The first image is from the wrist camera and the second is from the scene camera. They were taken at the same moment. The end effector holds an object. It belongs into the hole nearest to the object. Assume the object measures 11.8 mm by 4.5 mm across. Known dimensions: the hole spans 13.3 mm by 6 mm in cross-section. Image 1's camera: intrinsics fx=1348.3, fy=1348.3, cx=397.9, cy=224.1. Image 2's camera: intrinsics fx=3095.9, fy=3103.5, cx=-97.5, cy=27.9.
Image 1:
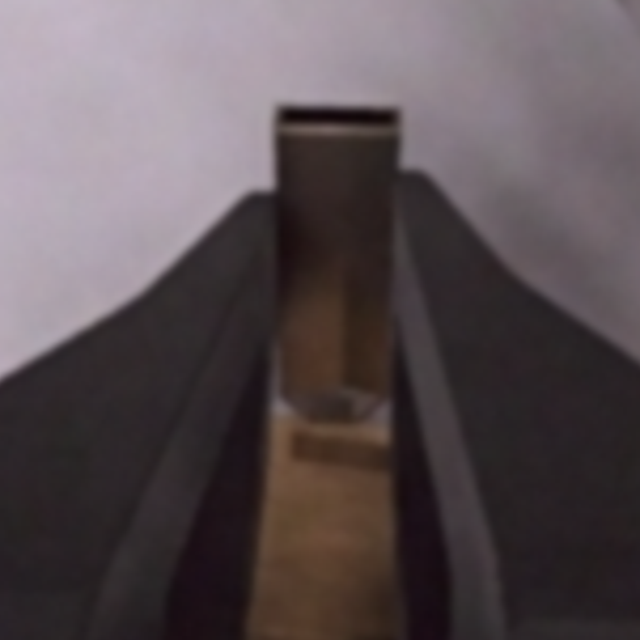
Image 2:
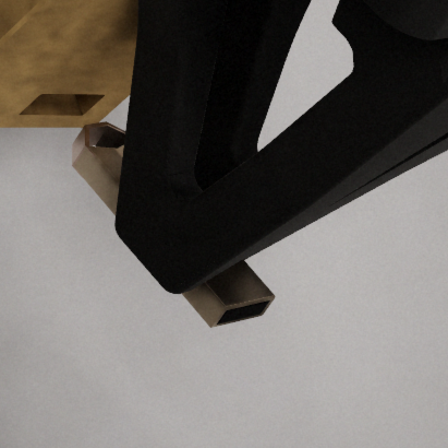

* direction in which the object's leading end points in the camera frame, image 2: [-0.56, -0.67, 0.48]
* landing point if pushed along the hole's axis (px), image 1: [326, 451]
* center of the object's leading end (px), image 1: [334, 411]
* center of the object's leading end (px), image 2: [88, 133]
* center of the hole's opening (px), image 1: [350, 453]
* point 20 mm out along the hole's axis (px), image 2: [110, 220]
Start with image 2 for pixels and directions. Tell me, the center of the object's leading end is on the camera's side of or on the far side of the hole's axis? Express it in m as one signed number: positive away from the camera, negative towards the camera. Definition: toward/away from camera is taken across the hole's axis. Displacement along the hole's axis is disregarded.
0.0017
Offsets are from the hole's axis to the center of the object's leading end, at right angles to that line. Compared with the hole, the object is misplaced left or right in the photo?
Right
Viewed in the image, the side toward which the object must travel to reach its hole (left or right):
Left
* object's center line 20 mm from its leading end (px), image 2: [169, 227]
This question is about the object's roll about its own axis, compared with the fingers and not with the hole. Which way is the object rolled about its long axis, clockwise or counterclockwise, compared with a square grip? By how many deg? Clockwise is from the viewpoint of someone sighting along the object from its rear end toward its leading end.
0.2 deg counterclockwise
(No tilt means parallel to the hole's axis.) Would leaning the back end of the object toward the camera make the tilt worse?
Yes
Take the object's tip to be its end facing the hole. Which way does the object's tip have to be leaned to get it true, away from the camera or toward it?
Toward
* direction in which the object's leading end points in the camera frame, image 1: [-0.04, 0.81, 0.59]
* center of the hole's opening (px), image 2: [62, 104]
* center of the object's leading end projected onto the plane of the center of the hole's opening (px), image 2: [76, 103]
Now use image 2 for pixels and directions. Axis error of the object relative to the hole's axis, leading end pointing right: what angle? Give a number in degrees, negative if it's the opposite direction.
-16.1
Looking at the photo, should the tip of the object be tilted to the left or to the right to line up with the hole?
To the right.
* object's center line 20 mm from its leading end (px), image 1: [335, 265]
